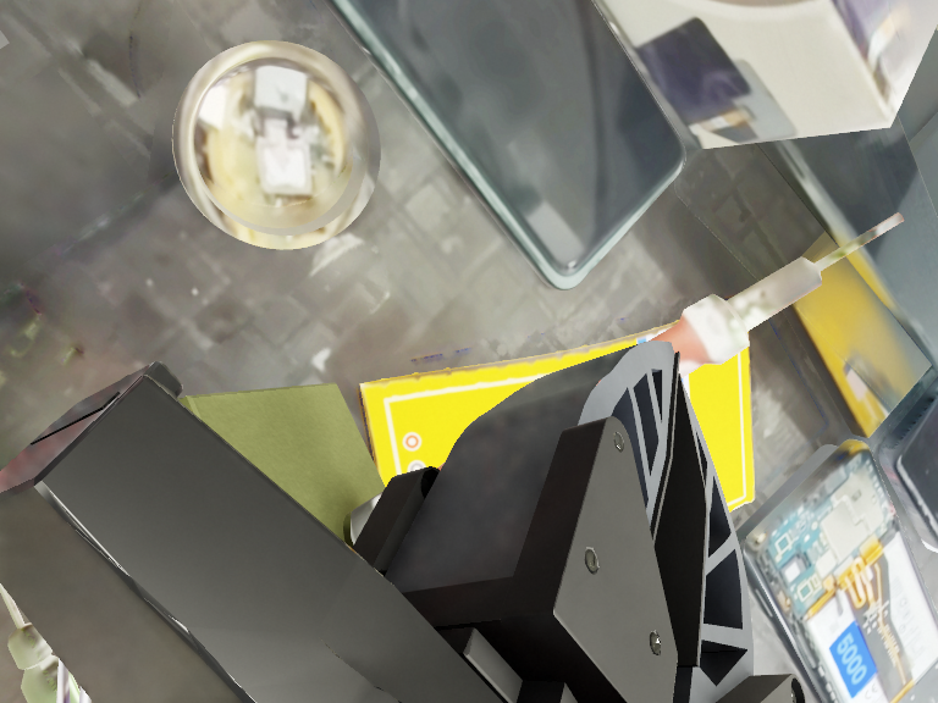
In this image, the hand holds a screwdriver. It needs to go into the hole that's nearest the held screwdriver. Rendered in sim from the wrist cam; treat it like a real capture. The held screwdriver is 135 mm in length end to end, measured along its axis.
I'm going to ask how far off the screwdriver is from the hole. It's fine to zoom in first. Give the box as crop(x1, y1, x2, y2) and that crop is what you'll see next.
crop(300, 480, 440, 620)
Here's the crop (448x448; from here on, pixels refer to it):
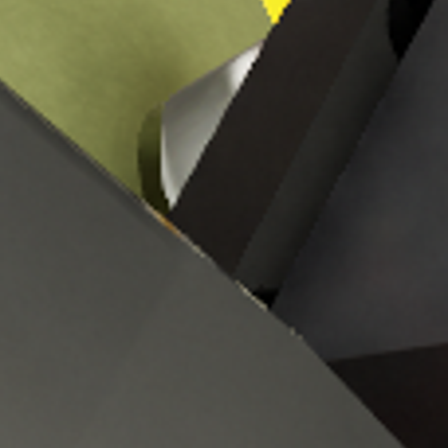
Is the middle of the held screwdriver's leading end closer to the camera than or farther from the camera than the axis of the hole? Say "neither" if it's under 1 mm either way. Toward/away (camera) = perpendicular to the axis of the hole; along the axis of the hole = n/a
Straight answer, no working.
closer
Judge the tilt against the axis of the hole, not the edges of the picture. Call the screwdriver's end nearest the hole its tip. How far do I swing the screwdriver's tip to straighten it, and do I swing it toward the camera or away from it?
10.9°, away from the camera
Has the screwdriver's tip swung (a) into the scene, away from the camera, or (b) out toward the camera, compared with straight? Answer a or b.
b
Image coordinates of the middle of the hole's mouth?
(210, 199)
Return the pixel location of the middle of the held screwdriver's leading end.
(194, 203)
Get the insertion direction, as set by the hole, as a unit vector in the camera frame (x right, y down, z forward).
[-0.81, 0.48, 0.33]
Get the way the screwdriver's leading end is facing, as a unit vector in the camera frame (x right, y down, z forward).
[-0.84, 0.53, 0.14]
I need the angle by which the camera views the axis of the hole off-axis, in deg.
56.8°
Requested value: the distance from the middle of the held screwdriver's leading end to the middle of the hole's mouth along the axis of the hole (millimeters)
0.8 mm
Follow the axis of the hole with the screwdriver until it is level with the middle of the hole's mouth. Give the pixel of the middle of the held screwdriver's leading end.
(186, 208)
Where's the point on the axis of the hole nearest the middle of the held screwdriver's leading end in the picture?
(219, 194)
